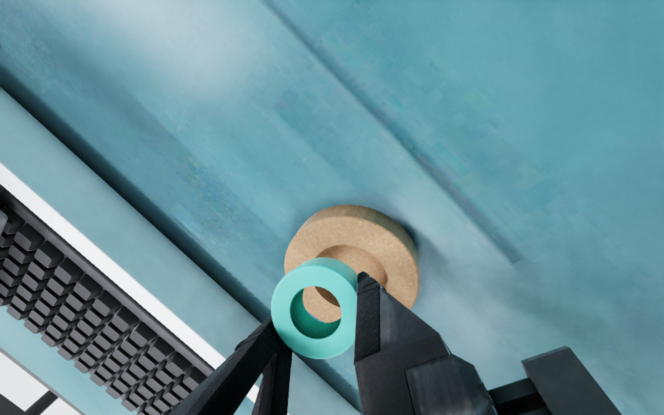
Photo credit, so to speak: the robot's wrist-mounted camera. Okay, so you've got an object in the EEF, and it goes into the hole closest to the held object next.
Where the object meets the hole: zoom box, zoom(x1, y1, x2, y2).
zoom(240, 160, 450, 370)
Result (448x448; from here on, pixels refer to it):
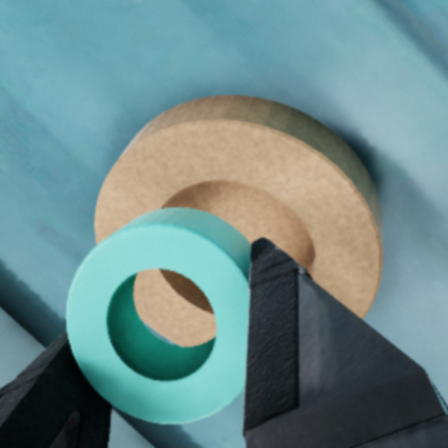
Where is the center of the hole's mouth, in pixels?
(231, 253)
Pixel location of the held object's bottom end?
(181, 296)
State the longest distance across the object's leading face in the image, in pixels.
184
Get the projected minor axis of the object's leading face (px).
170
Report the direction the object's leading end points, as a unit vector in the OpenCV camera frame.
[0.22, -0.04, 0.98]
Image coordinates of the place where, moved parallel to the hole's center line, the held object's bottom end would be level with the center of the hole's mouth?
(210, 225)
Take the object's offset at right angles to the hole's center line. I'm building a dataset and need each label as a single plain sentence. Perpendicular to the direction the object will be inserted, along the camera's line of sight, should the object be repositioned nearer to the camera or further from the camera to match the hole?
It should be repositioned further from the camera.
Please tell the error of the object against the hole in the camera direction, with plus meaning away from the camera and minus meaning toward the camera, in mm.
-6.1 mm
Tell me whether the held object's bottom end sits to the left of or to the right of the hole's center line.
left
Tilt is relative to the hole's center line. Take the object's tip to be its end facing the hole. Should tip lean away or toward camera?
toward
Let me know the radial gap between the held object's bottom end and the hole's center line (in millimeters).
10.1
